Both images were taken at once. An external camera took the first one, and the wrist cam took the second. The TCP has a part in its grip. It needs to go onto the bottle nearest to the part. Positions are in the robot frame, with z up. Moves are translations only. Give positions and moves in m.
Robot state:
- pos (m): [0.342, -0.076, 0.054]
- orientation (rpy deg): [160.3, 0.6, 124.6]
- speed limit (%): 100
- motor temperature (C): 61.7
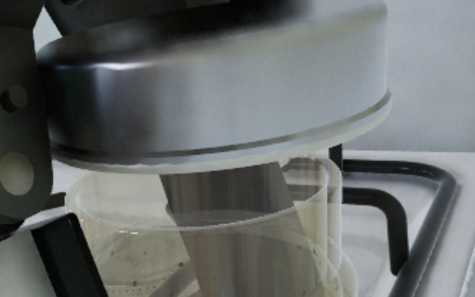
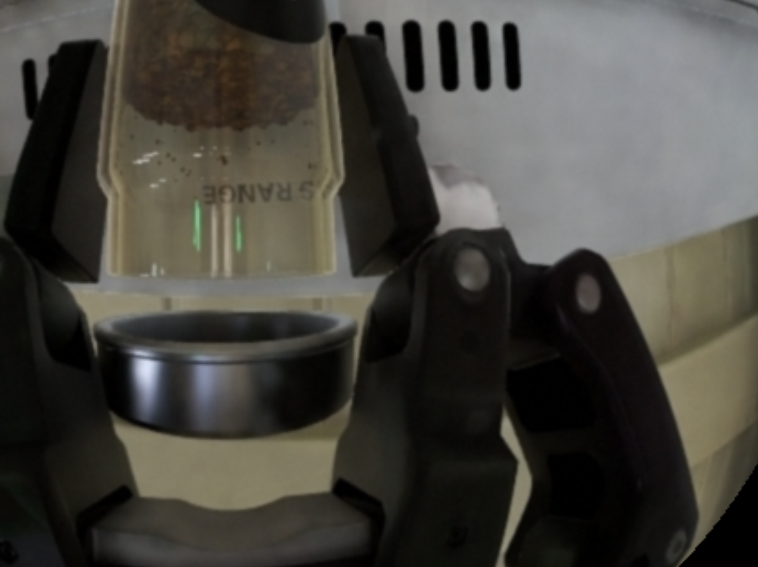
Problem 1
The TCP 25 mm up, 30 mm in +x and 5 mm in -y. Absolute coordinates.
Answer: [0.372, -0.081, 0.079]
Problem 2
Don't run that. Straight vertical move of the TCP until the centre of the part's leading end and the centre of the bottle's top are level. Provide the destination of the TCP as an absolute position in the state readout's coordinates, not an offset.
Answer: [0.342, -0.076, 0.046]
